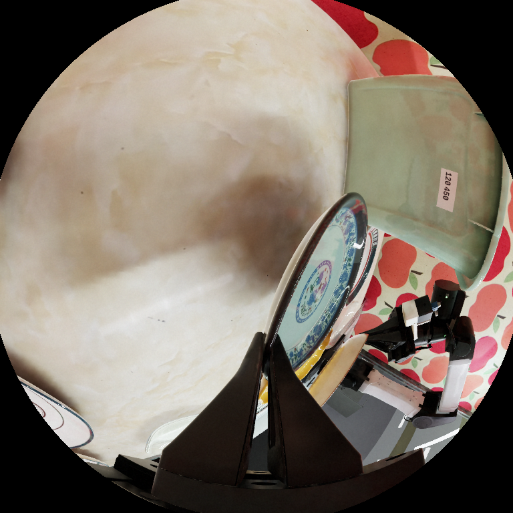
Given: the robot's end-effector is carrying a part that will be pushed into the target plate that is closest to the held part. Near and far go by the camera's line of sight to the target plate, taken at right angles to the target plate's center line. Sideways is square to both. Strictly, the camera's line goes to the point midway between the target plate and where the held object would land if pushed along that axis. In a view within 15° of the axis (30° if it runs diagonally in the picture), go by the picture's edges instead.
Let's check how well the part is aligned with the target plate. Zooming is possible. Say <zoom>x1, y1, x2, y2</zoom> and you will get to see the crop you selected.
<zoom>210, 230, 410, 430</zoom>
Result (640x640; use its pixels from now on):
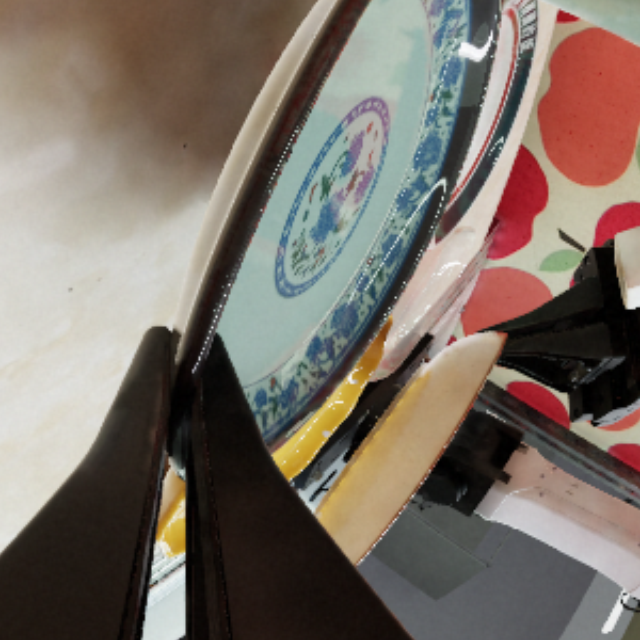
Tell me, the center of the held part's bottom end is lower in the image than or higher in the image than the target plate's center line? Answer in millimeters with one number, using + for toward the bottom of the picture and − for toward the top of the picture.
-28.1
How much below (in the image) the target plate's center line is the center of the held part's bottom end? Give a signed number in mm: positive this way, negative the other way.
-28.1
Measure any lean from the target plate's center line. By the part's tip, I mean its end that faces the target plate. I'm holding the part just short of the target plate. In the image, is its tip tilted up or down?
Down
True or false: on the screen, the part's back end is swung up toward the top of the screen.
True
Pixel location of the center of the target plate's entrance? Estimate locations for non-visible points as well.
(288, 441)
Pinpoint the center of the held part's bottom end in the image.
(371, 443)
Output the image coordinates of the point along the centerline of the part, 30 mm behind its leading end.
(415, 470)
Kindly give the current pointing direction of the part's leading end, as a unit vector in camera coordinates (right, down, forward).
[-0.68, -0.33, 0.66]
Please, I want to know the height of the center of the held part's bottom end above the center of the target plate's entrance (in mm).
40.5 mm
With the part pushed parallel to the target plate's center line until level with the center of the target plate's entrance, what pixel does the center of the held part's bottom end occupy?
(317, 403)
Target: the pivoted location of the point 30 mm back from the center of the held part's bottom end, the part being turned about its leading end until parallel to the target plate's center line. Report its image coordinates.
(413, 473)
